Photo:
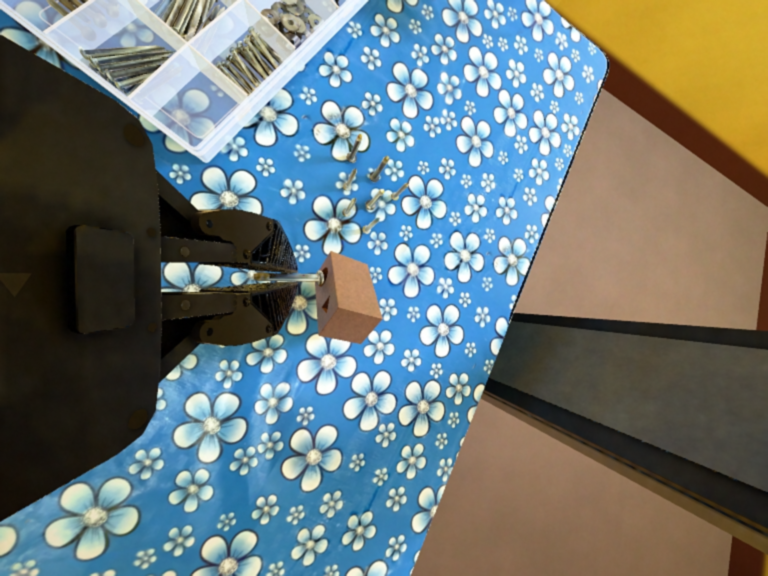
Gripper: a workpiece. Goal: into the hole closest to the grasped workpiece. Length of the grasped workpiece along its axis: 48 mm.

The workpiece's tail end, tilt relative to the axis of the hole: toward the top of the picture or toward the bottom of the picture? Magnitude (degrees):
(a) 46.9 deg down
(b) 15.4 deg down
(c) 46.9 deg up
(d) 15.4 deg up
b

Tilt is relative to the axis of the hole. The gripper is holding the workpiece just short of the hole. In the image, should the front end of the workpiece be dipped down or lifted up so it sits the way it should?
down

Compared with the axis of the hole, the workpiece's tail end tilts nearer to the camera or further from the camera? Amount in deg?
Nearer, 3.3 deg

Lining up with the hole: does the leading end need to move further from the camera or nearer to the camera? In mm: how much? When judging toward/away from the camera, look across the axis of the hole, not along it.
Unclear from this view: probably between 5 mm further and 15 mm further. A closer look or another angle would help.
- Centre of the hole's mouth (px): (323, 276)
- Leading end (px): (322, 278)
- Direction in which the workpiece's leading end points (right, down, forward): [0.83, 0.00, 0.55]
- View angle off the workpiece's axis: 68.8 deg
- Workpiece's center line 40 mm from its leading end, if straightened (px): (268, 261)
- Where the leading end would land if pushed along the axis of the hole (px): (326, 279)
